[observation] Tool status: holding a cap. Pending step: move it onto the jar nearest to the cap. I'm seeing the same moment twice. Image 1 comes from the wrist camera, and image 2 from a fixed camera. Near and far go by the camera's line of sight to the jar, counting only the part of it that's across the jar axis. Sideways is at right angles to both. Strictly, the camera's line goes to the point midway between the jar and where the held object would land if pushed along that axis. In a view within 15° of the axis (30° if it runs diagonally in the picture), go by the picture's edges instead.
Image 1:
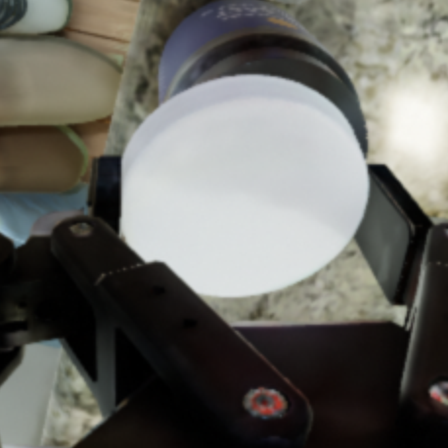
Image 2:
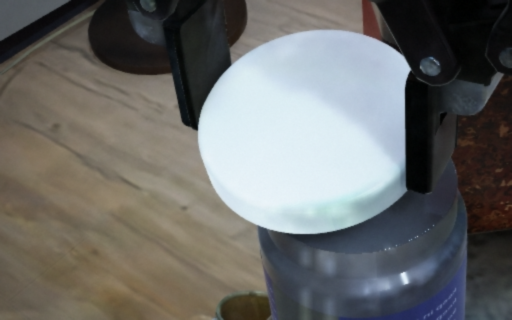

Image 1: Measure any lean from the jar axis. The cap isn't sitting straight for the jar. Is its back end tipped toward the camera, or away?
Away
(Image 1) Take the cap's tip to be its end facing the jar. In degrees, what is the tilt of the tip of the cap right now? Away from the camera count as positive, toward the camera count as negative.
-11°
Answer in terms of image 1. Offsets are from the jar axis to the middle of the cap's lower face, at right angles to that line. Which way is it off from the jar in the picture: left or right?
Left
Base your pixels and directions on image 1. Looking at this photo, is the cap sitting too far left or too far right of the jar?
It's sitting too far left.
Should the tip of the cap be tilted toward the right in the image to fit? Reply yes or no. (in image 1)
no
